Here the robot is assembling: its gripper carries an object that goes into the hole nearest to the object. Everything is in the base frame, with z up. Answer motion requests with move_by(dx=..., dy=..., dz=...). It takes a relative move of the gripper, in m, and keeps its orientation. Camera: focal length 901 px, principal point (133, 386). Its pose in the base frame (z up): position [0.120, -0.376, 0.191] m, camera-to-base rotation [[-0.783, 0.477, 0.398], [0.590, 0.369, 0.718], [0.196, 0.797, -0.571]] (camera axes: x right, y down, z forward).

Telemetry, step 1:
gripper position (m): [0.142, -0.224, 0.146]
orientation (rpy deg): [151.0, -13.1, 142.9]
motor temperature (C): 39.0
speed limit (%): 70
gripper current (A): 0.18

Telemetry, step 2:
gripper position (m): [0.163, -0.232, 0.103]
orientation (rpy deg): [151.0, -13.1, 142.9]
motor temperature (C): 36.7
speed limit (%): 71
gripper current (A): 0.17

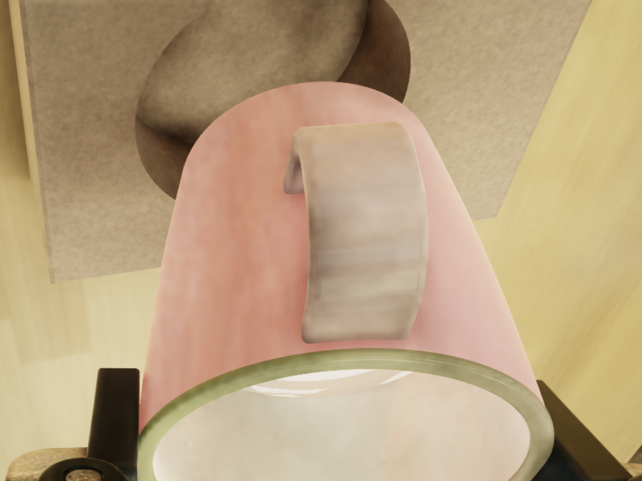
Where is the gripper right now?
[0.163, -0.232, 0.103]
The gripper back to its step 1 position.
move_by(dx=-0.021, dy=0.008, dz=0.043)
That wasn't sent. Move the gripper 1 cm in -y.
move_by(dx=0.000, dy=-0.010, dz=0.000)
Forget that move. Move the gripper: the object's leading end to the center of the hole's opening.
move_by(dx=0.000, dy=-0.001, dz=-0.021)
